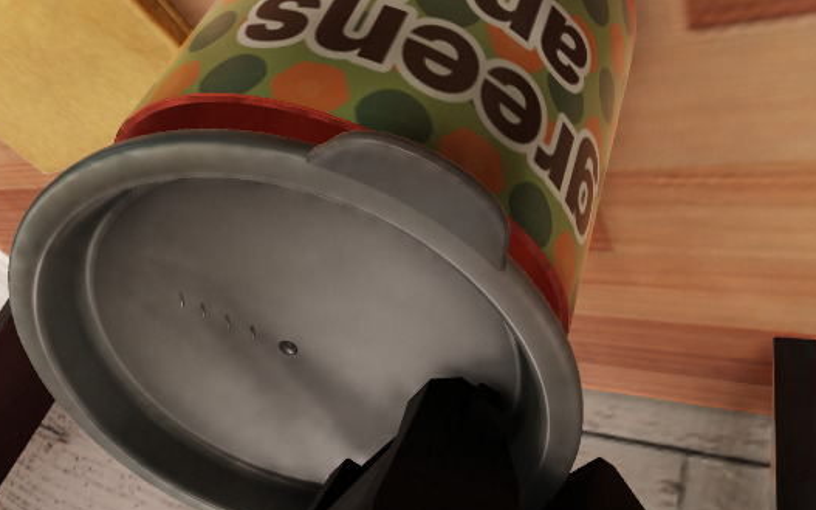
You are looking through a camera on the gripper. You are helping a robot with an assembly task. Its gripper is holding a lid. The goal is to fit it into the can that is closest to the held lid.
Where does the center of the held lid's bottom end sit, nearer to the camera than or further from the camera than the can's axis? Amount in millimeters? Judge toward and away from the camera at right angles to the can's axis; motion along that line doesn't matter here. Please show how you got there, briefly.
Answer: Leading end at (296, 352), can at (328, 269)
Gap along the axis ≈ 13.0 mm
Pushed straight in, it lands at (337, 264)
Its miss has a component of 8.6 px nearer to the camera
Scale that way ≈ 3.23 px/mm
Offset = 8.6 / 3.23 = 2.7 mm
Answer: 2.7 mm nearer
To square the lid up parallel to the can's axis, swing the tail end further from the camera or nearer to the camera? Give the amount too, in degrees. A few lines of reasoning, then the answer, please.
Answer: If it were straight, the lid would be seen about 73° from end-on
It's seen about 51° from end-on
Its tail end leans 73 - 51 = 22° nearer to the camera, so its leading end points further from the camera
Answer: 22 degrees further
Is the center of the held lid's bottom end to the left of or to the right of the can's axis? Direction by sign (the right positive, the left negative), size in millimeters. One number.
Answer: 0.7
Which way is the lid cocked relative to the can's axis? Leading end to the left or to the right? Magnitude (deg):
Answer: 1 degree left
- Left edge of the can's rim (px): (118, 172)
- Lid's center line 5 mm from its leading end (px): (282, 384)
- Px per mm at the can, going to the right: 7.4
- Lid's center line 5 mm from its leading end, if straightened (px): (278, 390)
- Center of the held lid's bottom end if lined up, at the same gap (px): (288, 356)
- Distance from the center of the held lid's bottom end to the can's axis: 2.7 mm
